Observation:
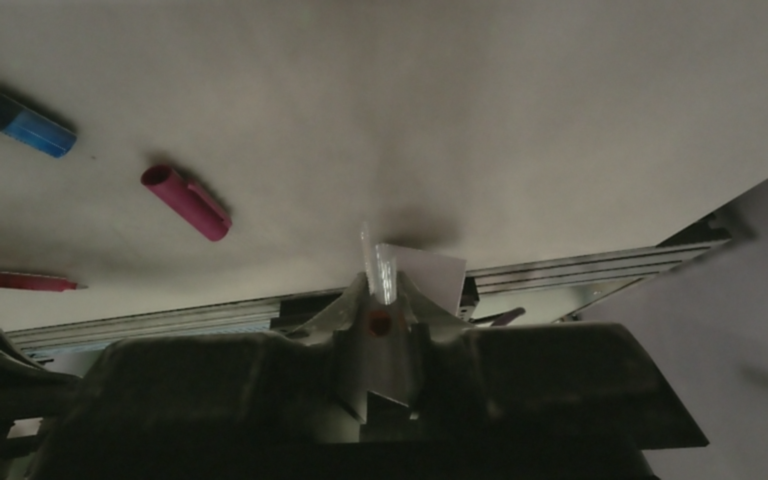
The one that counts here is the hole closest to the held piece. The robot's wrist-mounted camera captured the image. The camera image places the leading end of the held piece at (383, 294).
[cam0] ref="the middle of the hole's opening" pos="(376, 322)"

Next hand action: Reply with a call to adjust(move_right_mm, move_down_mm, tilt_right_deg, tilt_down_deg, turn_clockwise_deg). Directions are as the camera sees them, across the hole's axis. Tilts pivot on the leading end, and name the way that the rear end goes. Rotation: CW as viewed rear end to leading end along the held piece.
adjust(-6.1, 13.8, -9, 16, 0)

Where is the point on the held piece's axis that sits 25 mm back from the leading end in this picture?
(380, 266)

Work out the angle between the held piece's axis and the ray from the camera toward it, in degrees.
32

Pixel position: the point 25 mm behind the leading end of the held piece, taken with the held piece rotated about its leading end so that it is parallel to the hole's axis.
(371, 280)

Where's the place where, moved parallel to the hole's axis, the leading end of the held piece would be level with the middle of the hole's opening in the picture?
(386, 297)

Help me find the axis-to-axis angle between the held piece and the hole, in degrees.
19
